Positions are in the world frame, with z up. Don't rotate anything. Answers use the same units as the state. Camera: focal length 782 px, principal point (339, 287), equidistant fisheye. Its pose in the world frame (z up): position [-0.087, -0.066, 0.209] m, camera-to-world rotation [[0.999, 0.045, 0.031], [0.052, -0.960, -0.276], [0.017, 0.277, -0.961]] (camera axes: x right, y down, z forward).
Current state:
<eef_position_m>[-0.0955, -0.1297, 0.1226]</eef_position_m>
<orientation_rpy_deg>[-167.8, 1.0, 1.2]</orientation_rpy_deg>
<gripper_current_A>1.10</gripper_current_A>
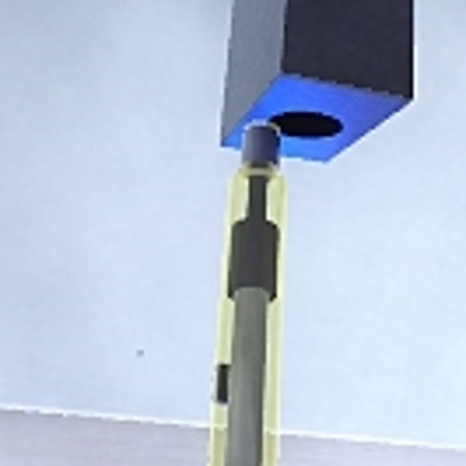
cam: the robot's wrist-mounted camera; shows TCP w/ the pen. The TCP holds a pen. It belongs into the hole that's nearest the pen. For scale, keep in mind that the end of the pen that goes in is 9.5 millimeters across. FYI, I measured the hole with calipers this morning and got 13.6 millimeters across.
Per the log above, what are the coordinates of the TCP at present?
[-0.0955, -0.1297, 0.1226]
